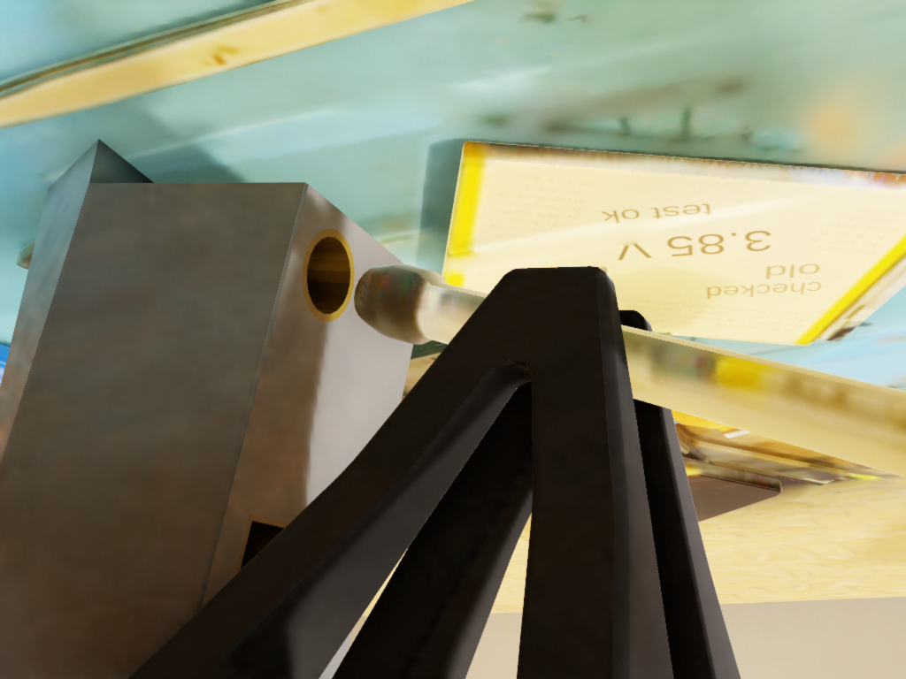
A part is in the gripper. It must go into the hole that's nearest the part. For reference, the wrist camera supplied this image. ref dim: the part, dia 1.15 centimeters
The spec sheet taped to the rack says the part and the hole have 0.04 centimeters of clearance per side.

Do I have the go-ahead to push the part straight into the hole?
No. Swing the part's rear end 7.7° toward the top of the picture and 15.9° away from the viewer, pivoting on its leading end. Move the part 2.7 mm toward the top of the picture. Then guide it straight in.

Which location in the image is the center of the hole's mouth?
(329, 275)

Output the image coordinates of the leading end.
(375, 295)

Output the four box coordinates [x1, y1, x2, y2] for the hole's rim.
[306, 236, 350, 313]

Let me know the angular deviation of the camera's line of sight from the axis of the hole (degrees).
56.2°

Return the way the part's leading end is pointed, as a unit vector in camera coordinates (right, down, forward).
[-0.72, -0.21, 0.66]

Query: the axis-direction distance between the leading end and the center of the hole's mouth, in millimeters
8.9 mm

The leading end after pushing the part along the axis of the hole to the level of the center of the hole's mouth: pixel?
(327, 292)

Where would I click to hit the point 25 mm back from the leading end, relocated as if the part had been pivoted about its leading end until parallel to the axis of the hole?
(525, 303)

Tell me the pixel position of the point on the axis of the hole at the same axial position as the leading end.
(377, 277)

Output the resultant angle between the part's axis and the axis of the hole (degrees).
17.7°
